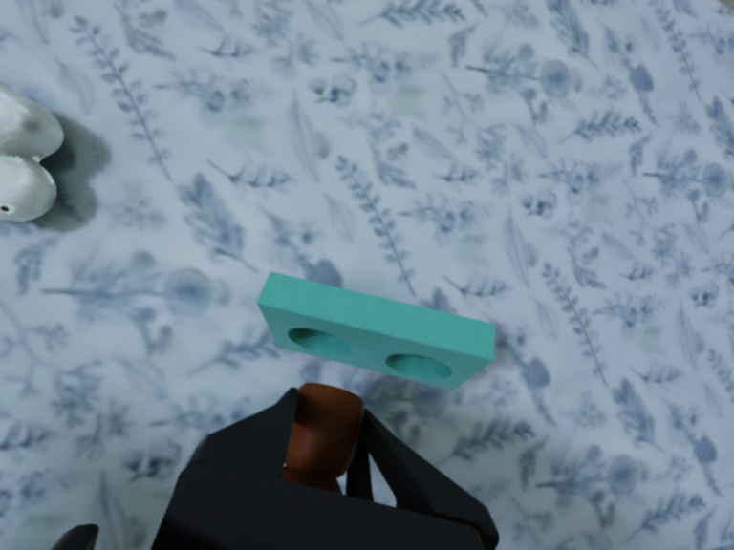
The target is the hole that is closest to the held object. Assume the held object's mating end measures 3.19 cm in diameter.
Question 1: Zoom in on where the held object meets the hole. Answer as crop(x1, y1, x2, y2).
crop(230, 240, 480, 490)
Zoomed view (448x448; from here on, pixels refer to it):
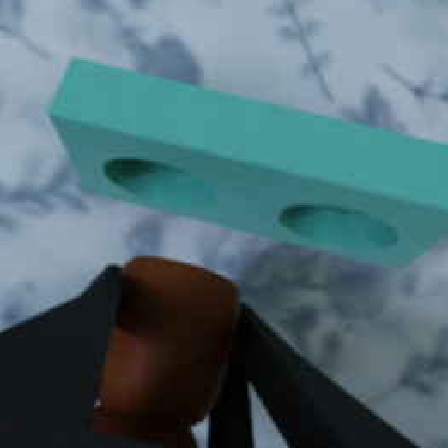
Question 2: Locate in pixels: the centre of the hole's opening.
x=160, y=185
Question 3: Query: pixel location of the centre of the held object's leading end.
x=184, y=274
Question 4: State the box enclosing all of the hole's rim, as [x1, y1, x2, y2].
[102, 158, 217, 208]
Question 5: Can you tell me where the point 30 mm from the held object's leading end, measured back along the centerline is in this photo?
x=147, y=406
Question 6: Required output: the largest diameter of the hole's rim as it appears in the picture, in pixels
119 px
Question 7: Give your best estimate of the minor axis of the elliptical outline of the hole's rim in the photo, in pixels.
38 px
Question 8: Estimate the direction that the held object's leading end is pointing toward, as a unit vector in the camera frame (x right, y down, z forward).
[0.22, -0.82, 0.53]
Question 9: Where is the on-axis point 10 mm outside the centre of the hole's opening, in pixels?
x=148, y=219
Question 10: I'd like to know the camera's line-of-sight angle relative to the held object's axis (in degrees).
79°
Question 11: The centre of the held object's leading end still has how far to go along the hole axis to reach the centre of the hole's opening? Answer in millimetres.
21 mm
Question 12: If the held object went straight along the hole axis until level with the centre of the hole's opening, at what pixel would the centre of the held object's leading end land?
x=205, y=197
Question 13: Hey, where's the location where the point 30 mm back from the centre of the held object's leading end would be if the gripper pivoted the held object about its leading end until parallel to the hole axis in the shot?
x=147, y=406
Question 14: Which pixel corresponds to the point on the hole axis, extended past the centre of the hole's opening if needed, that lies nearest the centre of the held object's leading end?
x=135, y=261
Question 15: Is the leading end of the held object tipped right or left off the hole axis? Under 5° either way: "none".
none
